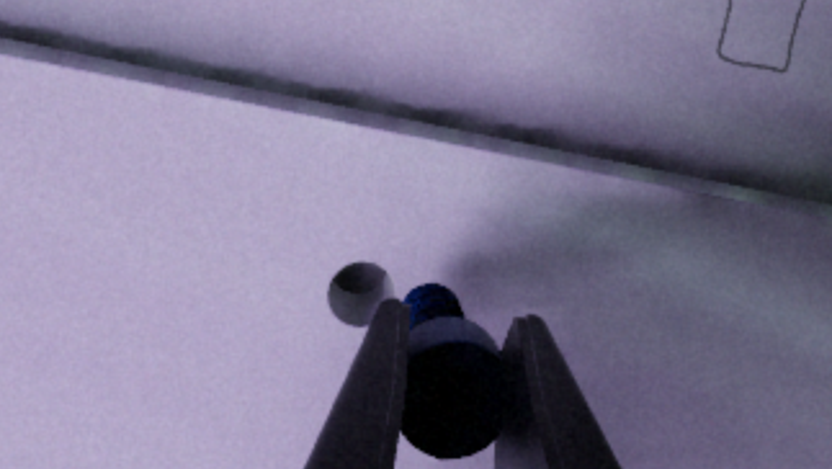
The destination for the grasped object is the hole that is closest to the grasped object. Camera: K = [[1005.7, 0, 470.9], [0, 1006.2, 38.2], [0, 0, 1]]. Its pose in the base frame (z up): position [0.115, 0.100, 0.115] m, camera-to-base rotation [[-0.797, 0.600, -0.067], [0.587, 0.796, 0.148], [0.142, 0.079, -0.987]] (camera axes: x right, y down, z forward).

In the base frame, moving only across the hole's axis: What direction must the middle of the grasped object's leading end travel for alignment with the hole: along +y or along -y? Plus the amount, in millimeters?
-y, 4.6 mm

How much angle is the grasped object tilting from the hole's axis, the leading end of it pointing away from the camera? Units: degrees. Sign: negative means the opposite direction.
+2

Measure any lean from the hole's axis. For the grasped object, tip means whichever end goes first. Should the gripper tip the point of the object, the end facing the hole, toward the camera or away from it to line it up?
Toward the camera

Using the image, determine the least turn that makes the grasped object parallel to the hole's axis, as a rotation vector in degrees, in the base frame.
[-2, 0, 0]

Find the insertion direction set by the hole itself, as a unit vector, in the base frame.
[0.00, 0.00, -1.00]
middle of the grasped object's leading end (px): [429, 312]
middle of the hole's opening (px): [361, 294]
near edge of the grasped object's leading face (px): [423, 282]
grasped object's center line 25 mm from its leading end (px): [451, 390]
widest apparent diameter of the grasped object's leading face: 63 px
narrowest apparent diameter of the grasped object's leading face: 60 px
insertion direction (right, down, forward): [-0.14, -0.08, 0.99]
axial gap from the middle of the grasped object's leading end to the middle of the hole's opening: 9.3 mm
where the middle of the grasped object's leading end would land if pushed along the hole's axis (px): [422, 288]
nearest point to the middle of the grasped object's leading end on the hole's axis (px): [364, 318]
